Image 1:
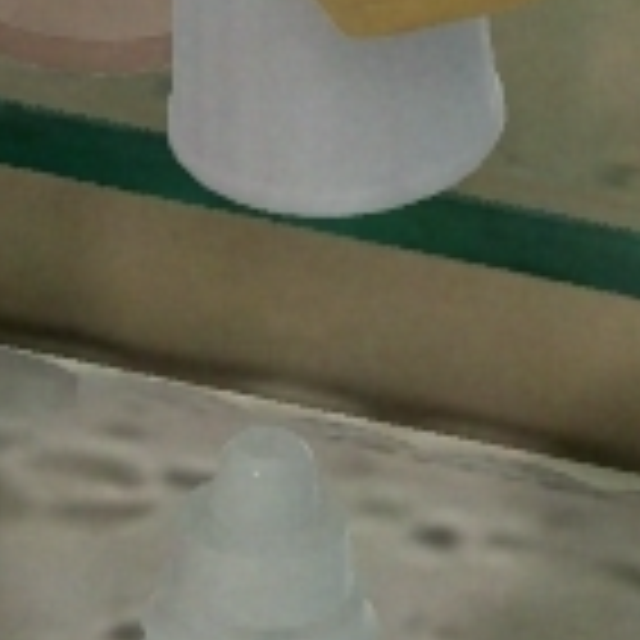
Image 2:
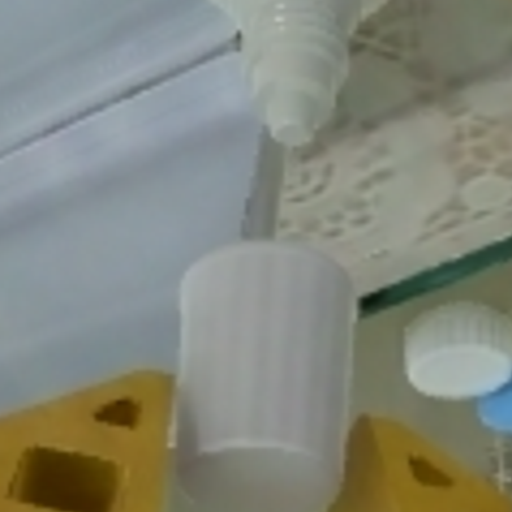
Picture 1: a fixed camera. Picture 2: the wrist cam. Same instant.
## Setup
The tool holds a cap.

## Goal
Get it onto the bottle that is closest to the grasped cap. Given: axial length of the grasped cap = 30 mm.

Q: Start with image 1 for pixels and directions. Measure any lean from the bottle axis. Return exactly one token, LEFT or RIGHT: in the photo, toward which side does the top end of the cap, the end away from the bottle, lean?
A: LEFT
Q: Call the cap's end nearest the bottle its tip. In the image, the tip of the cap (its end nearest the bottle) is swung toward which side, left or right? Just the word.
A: right
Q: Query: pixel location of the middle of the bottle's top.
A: (267, 442)
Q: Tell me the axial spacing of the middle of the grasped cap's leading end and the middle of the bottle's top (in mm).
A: 27.6 mm
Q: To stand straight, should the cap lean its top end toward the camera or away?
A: away
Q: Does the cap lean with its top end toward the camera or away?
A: toward
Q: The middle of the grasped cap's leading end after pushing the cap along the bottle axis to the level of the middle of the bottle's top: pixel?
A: (323, 444)
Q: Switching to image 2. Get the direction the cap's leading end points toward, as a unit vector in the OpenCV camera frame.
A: [0.05, -0.68, 0.73]
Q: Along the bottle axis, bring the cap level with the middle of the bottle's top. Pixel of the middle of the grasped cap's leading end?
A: (278, 150)
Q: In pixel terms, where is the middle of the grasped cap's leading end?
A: (269, 298)
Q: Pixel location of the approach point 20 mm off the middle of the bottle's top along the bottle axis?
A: (287, 239)
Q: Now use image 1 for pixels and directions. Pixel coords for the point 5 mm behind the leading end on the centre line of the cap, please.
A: (332, 69)
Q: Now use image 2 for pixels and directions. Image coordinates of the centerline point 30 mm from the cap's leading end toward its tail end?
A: (258, 488)
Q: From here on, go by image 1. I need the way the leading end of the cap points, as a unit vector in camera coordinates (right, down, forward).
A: [0.02, 0.79, 0.61]
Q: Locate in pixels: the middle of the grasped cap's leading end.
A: (336, 126)
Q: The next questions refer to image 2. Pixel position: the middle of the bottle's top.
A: (292, 135)
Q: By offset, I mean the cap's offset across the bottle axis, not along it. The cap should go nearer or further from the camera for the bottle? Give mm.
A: Nearer, 3.7 mm.
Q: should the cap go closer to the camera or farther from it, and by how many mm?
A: closer to the camera, 3.7 mm
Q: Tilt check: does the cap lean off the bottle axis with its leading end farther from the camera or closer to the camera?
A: farther
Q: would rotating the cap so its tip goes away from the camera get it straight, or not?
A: no
